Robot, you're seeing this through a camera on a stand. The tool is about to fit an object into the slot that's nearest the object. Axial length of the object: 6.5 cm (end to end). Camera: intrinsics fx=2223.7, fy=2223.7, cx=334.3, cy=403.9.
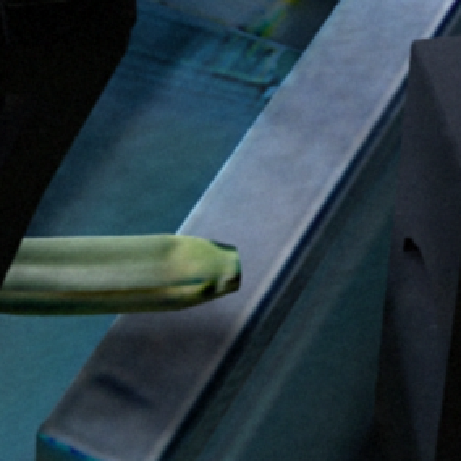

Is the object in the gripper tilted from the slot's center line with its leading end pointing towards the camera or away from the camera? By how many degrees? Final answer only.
2.3 deg away
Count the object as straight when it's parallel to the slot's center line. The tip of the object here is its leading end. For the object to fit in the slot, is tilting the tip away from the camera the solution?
No
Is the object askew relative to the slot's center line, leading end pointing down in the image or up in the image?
Down
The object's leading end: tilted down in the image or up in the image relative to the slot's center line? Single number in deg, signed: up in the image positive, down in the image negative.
-4.2
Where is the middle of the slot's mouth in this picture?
(420, 275)
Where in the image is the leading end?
(238, 263)
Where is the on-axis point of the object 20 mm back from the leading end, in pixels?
(132, 268)
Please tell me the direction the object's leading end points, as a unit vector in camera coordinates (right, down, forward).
[0.97, -0.06, 0.24]
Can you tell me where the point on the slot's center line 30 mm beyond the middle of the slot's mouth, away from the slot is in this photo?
(265, 294)
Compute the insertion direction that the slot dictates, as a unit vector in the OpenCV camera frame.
[0.97, -0.13, 0.20]
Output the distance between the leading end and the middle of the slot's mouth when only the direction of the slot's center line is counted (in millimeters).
34.3
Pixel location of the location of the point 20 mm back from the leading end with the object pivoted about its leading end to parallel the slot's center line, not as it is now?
(132, 276)
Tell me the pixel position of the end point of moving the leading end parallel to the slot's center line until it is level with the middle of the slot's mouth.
(417, 242)
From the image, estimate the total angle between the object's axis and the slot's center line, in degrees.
4.8
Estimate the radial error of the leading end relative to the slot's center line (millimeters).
6.4
